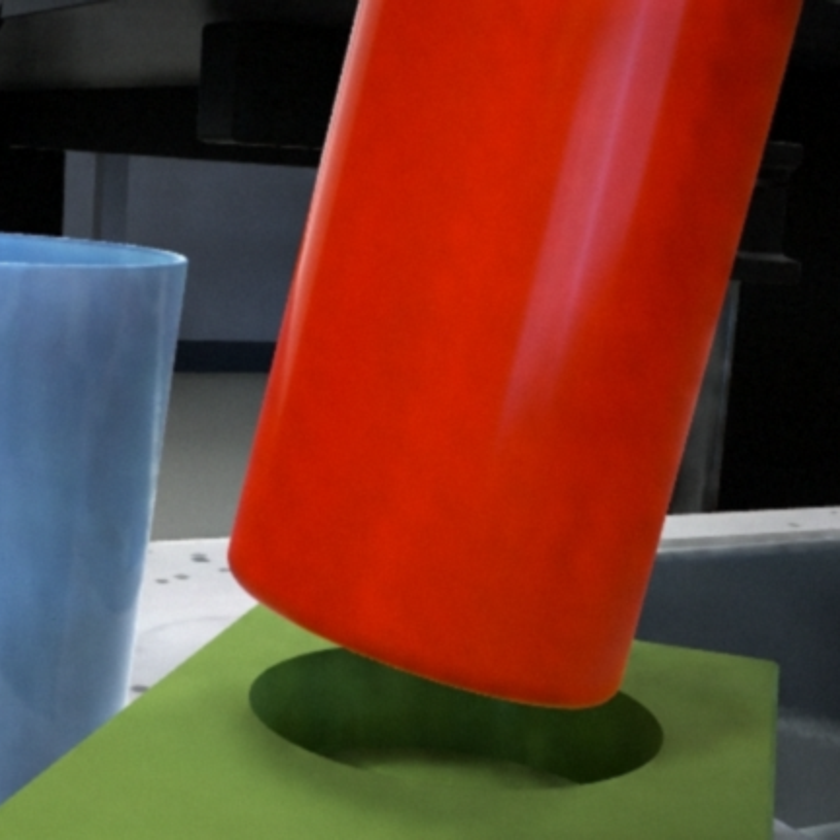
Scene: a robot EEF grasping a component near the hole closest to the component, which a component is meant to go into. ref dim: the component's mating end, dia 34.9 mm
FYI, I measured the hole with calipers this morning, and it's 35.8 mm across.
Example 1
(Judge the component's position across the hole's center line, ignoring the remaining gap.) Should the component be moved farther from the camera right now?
Yes
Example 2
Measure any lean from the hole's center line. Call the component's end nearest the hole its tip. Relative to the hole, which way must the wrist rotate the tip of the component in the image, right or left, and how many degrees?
Right, 13 degrees
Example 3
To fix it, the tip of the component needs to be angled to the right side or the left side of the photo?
It needs to be angled to the right side.
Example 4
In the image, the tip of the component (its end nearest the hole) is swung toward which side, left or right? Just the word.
left
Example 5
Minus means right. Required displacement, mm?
-4 mm
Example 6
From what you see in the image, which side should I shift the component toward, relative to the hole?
The right
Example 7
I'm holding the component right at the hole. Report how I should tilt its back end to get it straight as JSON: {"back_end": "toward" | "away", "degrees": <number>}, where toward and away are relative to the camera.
{"back_end": "toward", "degrees": 6}
